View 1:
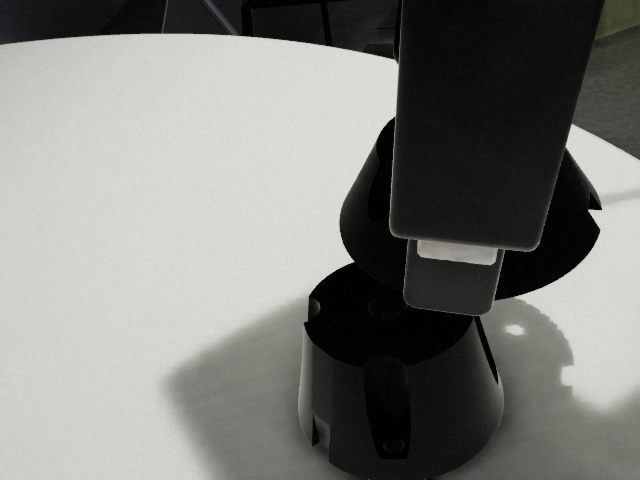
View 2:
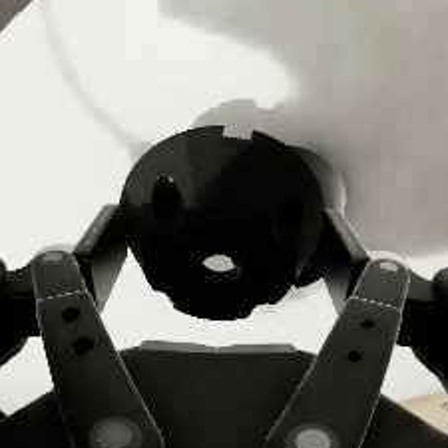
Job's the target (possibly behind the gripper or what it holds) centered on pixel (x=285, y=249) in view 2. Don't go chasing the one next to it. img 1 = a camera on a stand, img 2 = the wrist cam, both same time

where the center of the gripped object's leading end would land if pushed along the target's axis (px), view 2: (225, 202)
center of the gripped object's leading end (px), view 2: (221, 224)
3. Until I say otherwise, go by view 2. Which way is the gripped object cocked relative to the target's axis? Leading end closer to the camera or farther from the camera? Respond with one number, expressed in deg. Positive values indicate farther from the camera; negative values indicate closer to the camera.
0
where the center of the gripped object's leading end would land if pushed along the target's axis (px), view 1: (467, 251)
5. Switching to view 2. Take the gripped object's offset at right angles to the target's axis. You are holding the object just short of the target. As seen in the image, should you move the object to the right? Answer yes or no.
Yes
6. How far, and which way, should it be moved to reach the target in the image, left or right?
25.0 mm right
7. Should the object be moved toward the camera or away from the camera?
away from the camera
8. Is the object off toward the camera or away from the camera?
toward the camera
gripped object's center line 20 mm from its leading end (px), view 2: (220, 261)
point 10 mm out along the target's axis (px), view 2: (286, 264)
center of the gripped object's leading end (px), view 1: (466, 210)
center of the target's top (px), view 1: (387, 306)
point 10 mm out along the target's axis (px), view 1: (384, 278)
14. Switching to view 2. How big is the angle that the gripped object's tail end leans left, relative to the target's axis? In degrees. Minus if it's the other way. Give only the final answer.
-5
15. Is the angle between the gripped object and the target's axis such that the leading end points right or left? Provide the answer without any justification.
left
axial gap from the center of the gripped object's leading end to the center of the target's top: 14.9 mm
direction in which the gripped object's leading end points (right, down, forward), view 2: [-0.02, -0.45, 0.90]
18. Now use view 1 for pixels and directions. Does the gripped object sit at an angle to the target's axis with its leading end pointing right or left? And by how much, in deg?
0°
